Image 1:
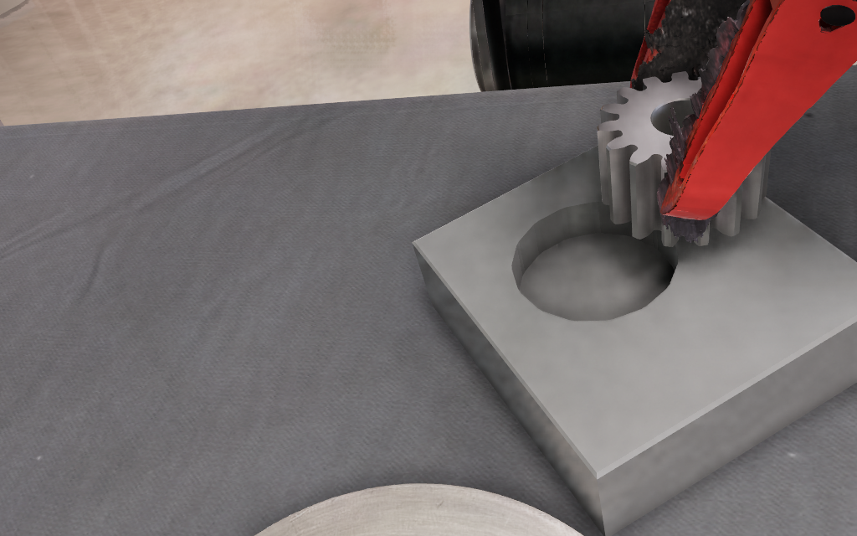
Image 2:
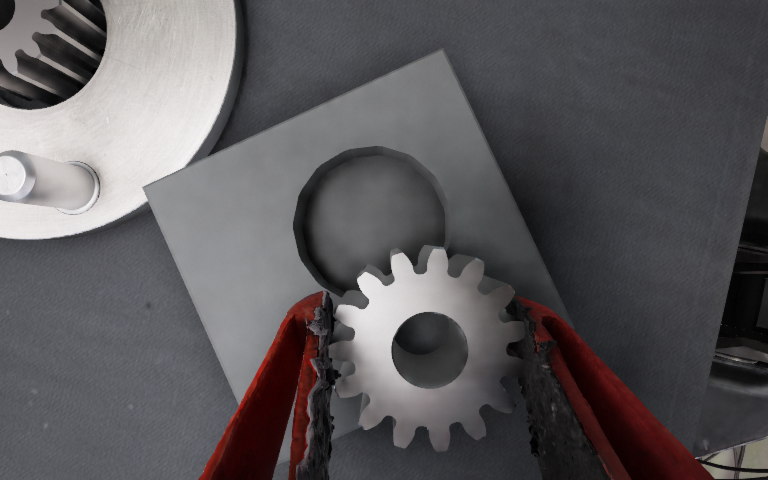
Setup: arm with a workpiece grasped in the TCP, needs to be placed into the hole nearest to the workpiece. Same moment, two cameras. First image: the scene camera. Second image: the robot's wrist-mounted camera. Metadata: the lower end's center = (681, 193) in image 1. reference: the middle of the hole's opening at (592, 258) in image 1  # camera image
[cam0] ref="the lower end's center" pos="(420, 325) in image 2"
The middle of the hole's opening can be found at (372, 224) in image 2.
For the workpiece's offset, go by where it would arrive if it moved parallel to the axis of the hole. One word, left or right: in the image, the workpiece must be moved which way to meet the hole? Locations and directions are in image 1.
left

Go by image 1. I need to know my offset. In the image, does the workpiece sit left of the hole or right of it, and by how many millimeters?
Right of it, 24.3 mm

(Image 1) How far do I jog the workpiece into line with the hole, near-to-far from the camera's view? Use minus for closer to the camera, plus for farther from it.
-17.2 mm

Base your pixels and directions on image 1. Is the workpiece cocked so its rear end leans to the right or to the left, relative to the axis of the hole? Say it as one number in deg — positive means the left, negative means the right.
-1

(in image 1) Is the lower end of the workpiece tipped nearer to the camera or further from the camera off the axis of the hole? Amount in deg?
1° nearer
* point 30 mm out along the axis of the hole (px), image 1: (583, 173)
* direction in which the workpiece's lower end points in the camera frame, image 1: [0.19, 0.69, 0.70]
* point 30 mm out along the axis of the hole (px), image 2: (365, 217)
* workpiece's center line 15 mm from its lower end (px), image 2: (425, 338)
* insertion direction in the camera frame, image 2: [0.02, 0.02, 1.00]
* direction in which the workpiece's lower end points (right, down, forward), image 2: [0.00, 0.00, 1.00]
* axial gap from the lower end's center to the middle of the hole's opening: 5.4 mm
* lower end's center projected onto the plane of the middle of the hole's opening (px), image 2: (418, 322)
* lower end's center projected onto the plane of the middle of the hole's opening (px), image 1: (681, 207)
